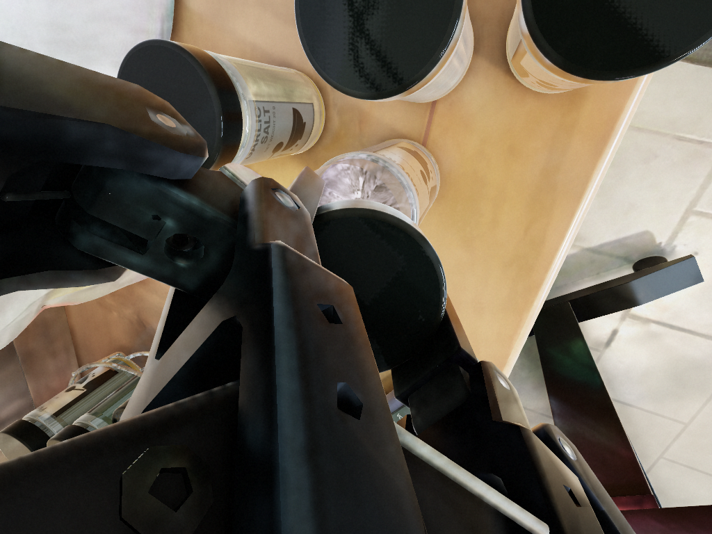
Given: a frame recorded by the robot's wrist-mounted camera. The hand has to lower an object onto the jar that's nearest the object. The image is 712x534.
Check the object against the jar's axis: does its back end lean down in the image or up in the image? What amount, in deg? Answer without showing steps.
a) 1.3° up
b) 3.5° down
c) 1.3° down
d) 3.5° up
d

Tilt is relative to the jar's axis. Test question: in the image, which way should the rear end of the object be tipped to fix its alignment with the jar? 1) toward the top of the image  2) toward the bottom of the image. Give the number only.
2

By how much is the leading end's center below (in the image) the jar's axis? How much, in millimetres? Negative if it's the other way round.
8

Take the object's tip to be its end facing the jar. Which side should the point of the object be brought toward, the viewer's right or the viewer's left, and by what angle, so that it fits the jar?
The viewer's right, 18.9°

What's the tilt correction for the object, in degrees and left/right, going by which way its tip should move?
18.9° right
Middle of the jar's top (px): (356, 215)
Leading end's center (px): (354, 281)
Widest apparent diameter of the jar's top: 120 px
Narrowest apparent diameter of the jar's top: 109 px
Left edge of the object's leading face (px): (272, 280)
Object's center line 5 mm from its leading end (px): (354, 289)
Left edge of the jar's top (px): (303, 210)
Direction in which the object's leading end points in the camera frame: [-0.01, -0.35, 0.94]
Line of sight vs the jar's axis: 23.9°
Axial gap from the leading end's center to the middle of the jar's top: 38 mm
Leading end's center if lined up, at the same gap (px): (313, 250)
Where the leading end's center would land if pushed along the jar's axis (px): (388, 238)
